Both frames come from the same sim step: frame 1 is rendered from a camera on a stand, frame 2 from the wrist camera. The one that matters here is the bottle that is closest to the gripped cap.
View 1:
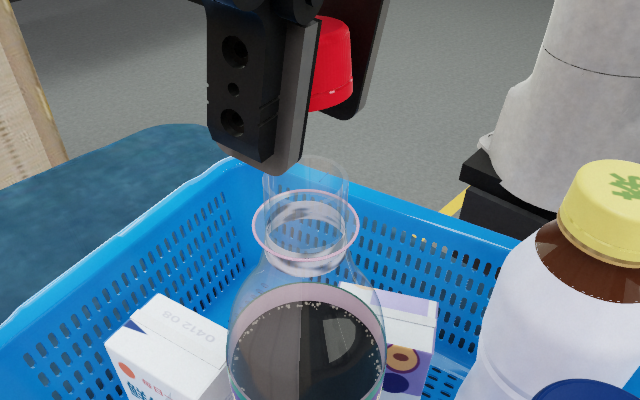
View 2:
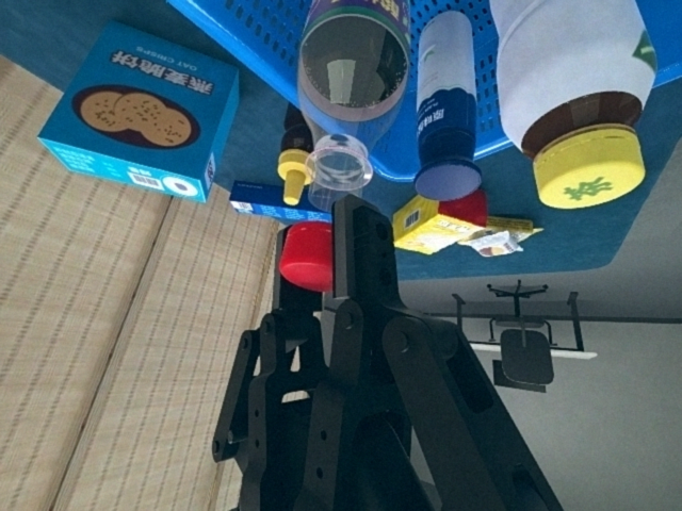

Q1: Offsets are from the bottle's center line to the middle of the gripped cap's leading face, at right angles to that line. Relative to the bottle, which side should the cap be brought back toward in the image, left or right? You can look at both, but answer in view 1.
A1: Right

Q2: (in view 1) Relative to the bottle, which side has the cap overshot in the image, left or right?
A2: Left

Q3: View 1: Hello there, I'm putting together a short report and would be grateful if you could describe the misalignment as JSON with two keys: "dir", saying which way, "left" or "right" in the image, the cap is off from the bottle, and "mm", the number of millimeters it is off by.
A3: {"dir": "left", "mm": 3}

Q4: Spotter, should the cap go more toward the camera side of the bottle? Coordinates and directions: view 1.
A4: Yes

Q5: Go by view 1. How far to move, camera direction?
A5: 6 mm toward the camera.

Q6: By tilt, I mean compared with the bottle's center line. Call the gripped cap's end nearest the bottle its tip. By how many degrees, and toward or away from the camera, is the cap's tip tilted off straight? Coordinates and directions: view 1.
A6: 8 degrees, toward the camera.

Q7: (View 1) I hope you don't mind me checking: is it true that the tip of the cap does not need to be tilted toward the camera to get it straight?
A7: Yes

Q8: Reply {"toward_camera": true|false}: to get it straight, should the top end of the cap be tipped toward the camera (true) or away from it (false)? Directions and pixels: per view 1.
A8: {"toward_camera": true}

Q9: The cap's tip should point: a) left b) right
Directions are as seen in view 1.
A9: a

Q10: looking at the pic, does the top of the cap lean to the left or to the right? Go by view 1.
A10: left

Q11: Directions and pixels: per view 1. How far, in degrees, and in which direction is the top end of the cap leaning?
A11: 4° to the left
